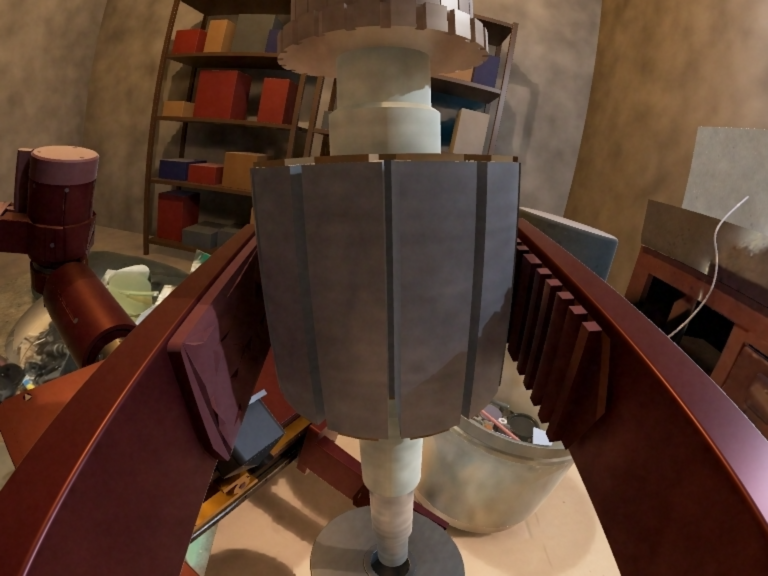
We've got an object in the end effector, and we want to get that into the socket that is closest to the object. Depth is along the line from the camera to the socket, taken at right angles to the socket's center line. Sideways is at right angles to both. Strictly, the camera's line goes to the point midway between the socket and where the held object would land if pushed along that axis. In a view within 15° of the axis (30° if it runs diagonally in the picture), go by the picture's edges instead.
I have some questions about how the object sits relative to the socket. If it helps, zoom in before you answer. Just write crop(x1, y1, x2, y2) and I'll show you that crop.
crop(330, 476, 430, 576)
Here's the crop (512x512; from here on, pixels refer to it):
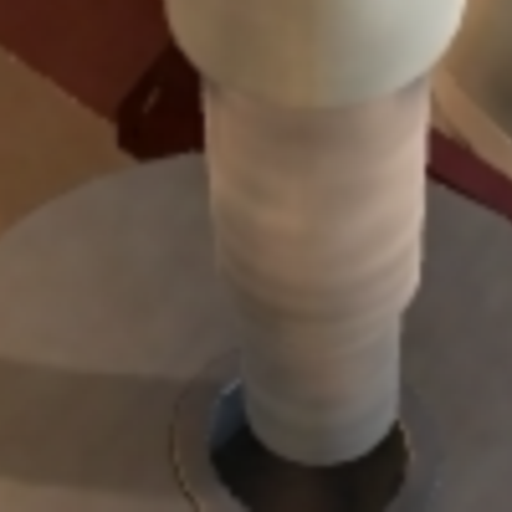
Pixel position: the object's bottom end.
(321, 409)
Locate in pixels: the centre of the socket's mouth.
(308, 446)
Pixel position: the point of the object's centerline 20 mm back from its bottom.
(318, 256)
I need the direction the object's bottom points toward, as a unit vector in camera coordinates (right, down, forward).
[0.02, 0.94, 0.35]
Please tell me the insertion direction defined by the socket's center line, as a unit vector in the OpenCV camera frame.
[-0.19, 0.92, 0.34]
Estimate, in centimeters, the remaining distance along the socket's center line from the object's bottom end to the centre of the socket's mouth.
0.57 cm
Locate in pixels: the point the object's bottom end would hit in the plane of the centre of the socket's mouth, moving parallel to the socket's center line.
(304, 445)
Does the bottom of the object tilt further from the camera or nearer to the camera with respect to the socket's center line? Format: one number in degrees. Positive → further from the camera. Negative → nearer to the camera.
4.5
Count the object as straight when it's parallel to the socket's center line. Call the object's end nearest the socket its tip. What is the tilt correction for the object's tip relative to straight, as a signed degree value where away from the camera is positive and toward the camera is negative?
-4.5°
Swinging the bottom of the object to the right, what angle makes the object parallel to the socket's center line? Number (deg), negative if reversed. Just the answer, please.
-11.2
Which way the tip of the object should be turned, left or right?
It should be turned to the left.
